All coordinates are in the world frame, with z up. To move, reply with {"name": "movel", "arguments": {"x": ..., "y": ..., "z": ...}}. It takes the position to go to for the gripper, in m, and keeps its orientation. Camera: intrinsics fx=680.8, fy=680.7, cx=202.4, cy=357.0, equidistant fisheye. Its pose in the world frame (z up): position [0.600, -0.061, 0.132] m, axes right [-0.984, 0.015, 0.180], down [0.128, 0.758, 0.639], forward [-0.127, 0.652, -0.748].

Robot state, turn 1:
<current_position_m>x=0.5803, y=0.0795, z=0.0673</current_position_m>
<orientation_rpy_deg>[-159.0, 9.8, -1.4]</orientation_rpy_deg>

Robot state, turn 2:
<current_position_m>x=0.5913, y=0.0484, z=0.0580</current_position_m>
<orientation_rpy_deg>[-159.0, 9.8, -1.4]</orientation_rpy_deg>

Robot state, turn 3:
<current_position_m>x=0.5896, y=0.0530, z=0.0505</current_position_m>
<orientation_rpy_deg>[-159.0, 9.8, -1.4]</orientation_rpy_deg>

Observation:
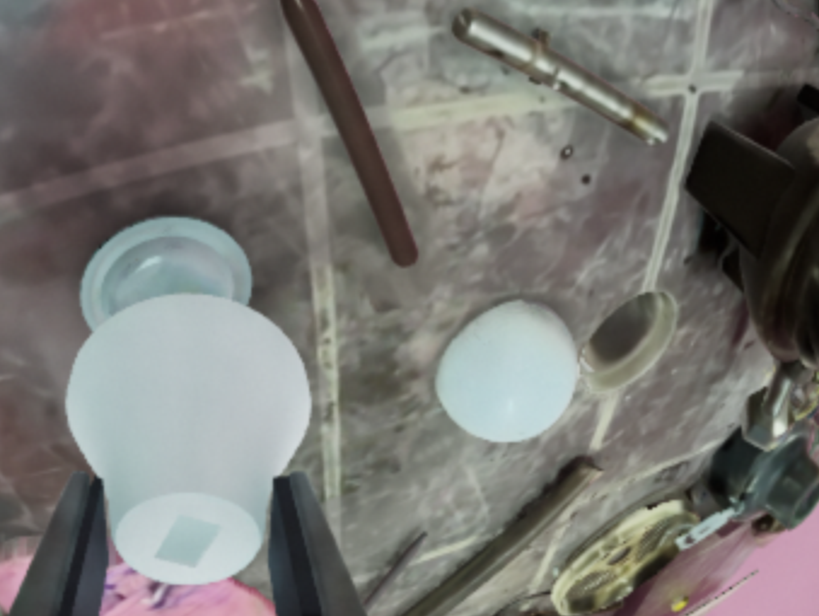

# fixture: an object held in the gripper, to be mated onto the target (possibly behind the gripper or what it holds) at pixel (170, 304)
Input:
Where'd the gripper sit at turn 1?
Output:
x=0.5803, y=0.0795, z=0.0673
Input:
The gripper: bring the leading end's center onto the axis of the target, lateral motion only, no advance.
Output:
{"name": "movel", "arguments": {"x": 0.5888, "y": 0.0522, "z": 0.0505}}
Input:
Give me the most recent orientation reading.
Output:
[-159.0, 9.8, -1.4]
